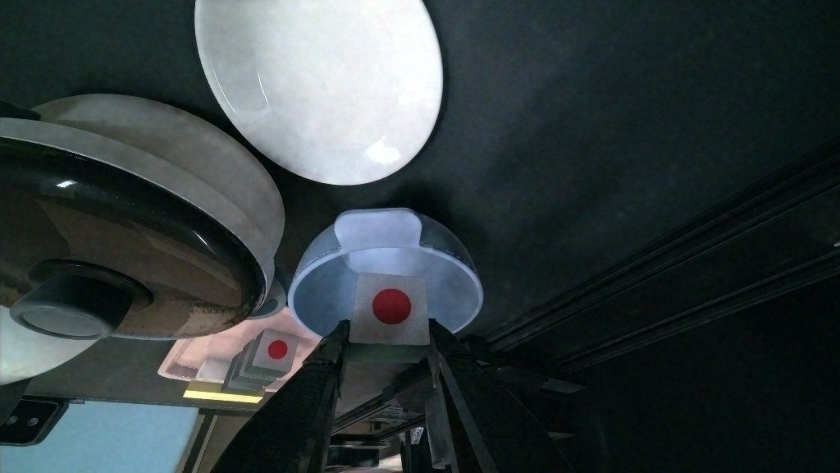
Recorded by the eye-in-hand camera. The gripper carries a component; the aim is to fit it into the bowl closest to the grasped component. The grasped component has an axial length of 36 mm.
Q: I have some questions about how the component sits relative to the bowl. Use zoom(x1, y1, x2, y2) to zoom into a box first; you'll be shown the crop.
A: zoom(230, 30, 640, 440)
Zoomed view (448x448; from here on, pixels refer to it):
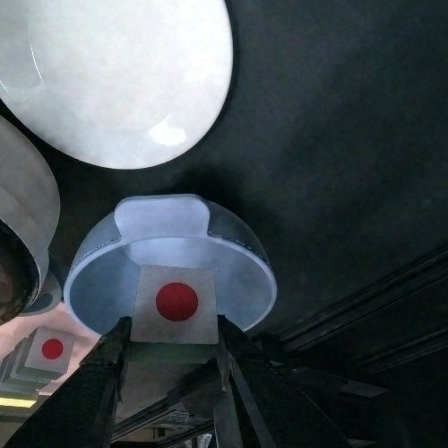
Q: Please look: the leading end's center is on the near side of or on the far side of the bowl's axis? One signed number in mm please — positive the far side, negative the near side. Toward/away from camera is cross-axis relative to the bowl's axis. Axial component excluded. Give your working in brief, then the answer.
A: Leading end at (175, 279), bowl at (175, 306)
Gap along the axis ≈ 1.5 mm
Pushed straight in, it lands at (175, 277)
Its miss has a component of 29.1 px to the near side
Scale that way ≈ 1.02 px/mm
Offset = 29.1 / 1.02 = 28.5 mm
=> -28.5
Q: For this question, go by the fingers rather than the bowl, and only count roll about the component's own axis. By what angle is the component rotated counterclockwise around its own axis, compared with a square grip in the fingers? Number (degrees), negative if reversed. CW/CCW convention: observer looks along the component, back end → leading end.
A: -5
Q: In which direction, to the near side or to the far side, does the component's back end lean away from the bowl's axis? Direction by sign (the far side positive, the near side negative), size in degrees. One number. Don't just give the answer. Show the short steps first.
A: If it were straight, the component would be seen about 55° from end-on
It's seen about 56° from end-on
Its back end leans 56 - 55 = 1° to the far side, so its leading end points to the near side
=> 1
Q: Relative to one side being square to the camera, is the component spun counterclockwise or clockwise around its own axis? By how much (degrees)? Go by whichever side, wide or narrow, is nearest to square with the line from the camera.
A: 7° clockwise
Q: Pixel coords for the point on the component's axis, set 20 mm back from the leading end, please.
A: (174, 316)
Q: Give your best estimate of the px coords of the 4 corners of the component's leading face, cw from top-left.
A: (140, 263), (214, 269), (205, 293), (138, 288)
